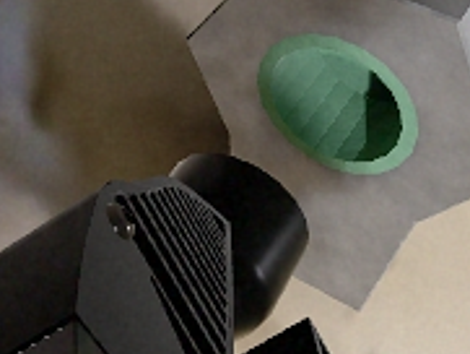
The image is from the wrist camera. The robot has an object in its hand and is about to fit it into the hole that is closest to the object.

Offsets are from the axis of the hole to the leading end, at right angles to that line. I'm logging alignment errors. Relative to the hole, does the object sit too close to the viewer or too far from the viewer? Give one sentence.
It sits too far from the viewer.
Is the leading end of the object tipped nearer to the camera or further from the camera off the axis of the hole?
further
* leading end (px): [237, 212]
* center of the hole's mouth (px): [333, 107]
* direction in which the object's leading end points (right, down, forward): [0.50, -0.59, 0.63]
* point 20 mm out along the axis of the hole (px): [284, 174]
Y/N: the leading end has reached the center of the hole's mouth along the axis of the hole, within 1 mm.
no
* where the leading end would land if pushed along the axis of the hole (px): [317, 105]
